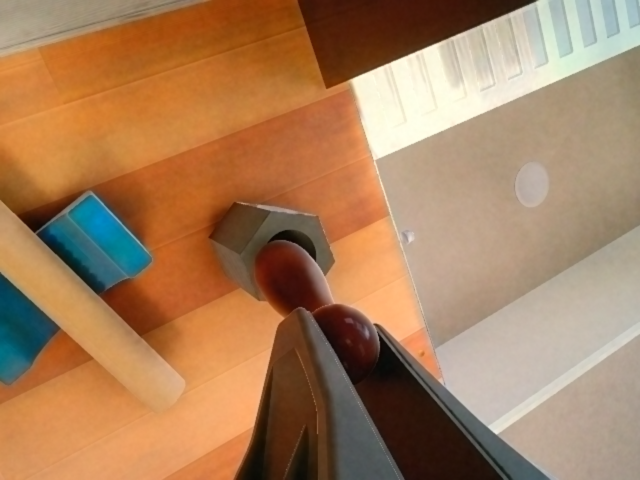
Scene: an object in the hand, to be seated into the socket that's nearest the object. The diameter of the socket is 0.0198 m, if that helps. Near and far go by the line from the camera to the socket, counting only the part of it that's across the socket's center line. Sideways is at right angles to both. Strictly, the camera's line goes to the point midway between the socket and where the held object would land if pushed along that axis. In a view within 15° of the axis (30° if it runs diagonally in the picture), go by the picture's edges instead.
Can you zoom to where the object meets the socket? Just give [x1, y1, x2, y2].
[200, 180, 440, 420]
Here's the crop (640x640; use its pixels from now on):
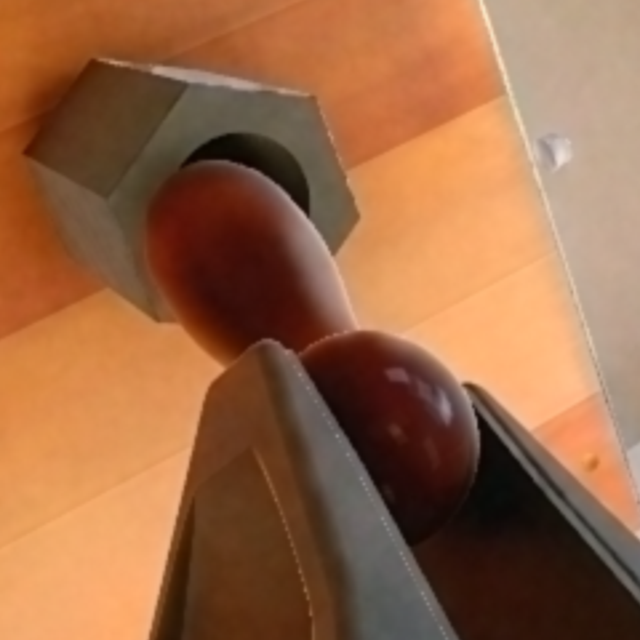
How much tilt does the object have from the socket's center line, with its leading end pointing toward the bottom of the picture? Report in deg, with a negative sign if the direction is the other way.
-9
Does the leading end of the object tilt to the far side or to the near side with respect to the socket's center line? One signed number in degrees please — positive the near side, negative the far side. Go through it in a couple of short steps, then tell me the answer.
Leading end at [209, 224]
50 mm back along its center line: [323, 378]
If it were straight, that would be at [393, 314]
The difference has a component of 33.1 px to the near side
At about 9.37 px/mm, that's 33.1 / 9.37 = 3.5 mm
Its tail end leans asin(3.5 / 50) = 4° that way, so its leading end points to the far side
Final answer: -4
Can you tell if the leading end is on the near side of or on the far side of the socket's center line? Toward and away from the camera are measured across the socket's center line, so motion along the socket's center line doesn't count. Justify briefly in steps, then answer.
Leading end at [209, 224], socket at [239, 208]
Gap along the axis ≈ 3.8 mm
Pushed straight in, it lands at [199, 219]
Its miss has a component of 31.8 px to the near side
Scale that way ≈ 7.26 px/mm
Offset = 31.8 / 7.26 = 4.4 mm
Final answer: near side
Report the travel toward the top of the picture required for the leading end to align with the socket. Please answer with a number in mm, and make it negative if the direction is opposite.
3.4
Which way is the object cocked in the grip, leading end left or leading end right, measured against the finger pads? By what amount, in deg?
right, 2 deg
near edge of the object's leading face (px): [149, 195]
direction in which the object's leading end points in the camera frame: [-0.28, -0.24, 0.93]
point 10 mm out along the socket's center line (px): [269, 221]
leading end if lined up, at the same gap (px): [250, 213]
